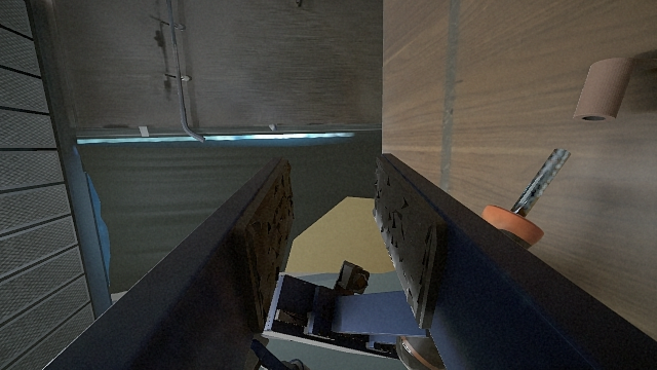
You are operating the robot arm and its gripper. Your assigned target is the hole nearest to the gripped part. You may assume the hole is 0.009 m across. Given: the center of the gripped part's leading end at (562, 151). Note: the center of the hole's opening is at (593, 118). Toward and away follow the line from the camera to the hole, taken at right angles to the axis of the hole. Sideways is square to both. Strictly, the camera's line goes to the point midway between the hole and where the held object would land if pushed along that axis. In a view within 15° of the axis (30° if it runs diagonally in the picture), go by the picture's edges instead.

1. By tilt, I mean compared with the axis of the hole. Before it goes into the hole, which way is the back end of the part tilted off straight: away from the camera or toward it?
The back end is tilted 15° toward the camera.
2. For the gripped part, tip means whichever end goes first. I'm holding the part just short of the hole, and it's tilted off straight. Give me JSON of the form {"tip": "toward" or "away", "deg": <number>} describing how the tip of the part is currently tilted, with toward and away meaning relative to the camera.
{"tip": "away", "deg": 15}
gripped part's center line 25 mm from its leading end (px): (538, 185)
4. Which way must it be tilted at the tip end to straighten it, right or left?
left
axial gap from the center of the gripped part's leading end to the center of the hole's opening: 21.4 mm
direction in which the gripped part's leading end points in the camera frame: [0.53, -0.84, -0.09]
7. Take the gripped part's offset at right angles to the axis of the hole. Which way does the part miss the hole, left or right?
left
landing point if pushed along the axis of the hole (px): (574, 117)
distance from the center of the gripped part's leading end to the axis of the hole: 8.1 mm
